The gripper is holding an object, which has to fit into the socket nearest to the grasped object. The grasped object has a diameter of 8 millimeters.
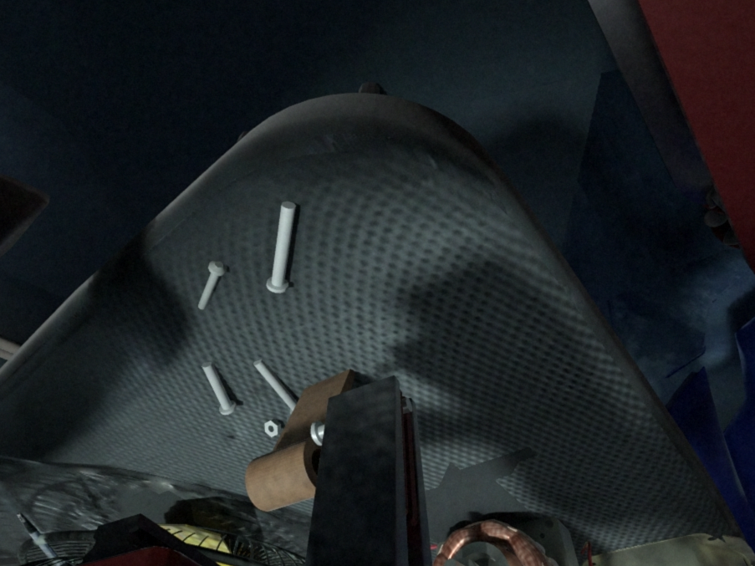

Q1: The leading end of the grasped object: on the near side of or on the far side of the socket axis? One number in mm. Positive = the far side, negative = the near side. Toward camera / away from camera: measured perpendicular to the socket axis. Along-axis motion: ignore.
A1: -2.5

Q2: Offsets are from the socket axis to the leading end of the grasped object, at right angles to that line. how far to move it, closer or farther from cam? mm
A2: farther, 2.5 mm

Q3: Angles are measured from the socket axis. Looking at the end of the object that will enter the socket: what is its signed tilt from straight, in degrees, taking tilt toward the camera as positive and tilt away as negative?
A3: 6.3°

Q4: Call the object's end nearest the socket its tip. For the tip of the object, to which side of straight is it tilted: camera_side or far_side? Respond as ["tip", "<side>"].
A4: ["tip", "camera_side"]

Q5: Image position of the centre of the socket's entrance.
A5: (321, 463)

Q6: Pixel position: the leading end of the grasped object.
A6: (314, 434)

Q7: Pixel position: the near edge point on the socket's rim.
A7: (312, 467)

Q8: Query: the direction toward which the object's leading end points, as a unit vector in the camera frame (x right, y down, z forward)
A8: [-0.86, 0.36, 0.37]

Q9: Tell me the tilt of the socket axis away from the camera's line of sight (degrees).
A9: 54.7

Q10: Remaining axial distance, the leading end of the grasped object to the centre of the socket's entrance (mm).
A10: 2.8 mm

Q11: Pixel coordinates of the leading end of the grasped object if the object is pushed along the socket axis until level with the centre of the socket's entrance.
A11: (308, 436)

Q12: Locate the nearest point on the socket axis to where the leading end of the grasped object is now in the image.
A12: (327, 461)
